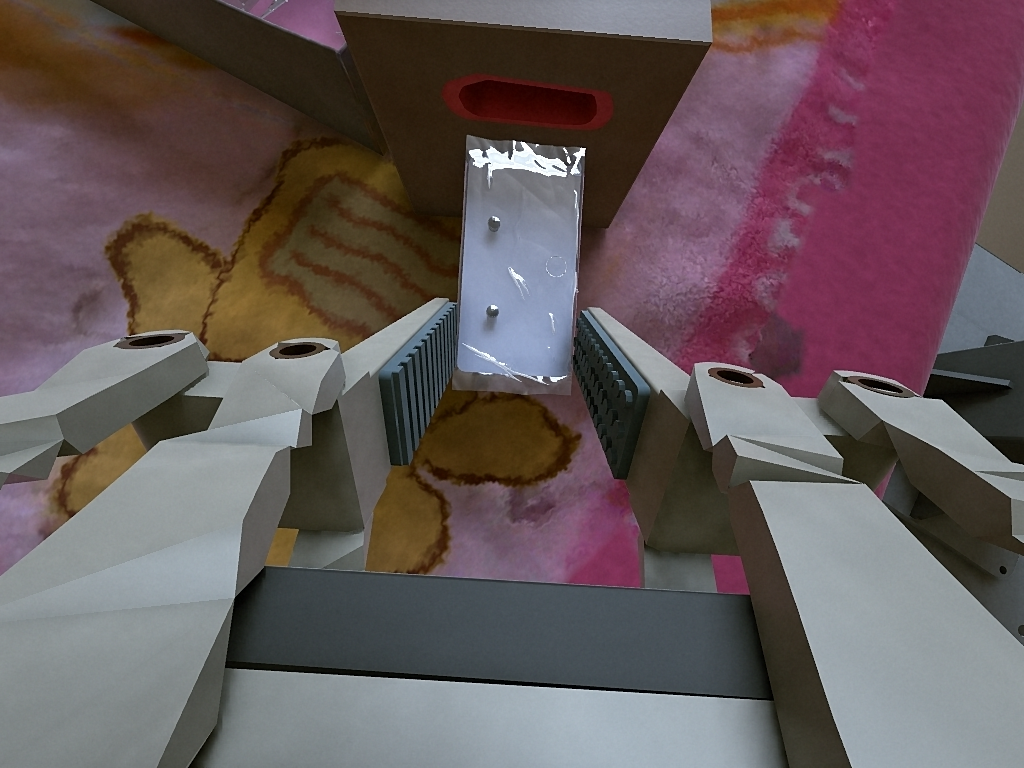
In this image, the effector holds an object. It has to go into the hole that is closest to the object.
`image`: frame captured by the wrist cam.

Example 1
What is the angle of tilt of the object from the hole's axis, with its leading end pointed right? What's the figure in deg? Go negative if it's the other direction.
+2
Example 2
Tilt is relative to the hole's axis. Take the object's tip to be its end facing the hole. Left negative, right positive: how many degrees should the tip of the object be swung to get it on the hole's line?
-2°
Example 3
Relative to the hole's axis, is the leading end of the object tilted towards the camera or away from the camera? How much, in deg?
towards, 7°
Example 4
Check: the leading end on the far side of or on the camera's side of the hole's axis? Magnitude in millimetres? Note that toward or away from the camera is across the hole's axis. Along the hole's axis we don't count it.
far side, 7 mm
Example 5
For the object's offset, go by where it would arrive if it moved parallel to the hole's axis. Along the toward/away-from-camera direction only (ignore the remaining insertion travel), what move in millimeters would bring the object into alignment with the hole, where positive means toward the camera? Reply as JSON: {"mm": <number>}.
{"mm": 7}
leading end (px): (526,141)
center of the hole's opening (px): (529,103)
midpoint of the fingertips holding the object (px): (515,335)
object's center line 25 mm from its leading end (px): (521,219)
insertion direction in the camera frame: [0.04, -0.99, 0.13]
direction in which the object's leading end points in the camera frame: [0.06, -1.00, 0.00]
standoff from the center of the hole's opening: 6 mm
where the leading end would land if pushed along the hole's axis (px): (527,126)
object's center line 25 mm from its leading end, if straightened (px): (524,214)
